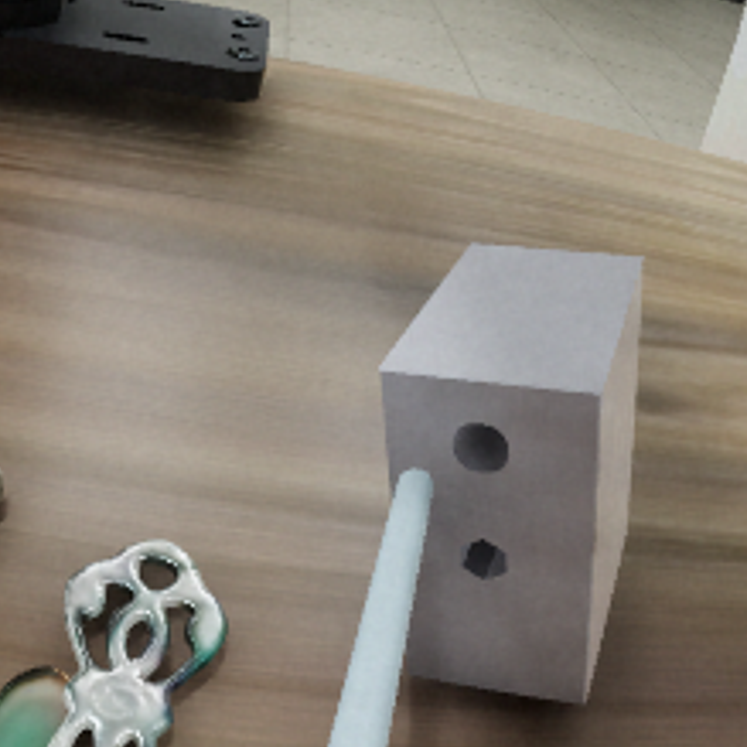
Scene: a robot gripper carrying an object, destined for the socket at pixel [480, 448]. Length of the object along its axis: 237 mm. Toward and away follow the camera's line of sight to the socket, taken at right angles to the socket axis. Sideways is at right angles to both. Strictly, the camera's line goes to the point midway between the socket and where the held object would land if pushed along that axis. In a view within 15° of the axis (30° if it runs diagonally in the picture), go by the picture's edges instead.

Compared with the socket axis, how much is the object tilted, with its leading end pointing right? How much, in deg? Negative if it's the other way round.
-9

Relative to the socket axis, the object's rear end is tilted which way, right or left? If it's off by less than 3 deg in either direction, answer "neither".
right

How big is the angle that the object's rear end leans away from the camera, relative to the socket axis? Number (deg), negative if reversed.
-6

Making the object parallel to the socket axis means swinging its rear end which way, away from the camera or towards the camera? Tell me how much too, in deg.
away, 6 deg

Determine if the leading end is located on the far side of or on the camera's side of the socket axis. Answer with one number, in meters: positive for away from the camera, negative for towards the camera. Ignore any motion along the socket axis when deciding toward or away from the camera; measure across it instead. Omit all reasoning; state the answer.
0.0052

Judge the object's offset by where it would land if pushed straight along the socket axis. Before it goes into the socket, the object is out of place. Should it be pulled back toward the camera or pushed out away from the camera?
Pulled back
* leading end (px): (416, 479)
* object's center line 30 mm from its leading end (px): (379, 650)
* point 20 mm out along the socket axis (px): (431, 549)
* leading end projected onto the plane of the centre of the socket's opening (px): (428, 459)
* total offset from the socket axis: 0.0072 m
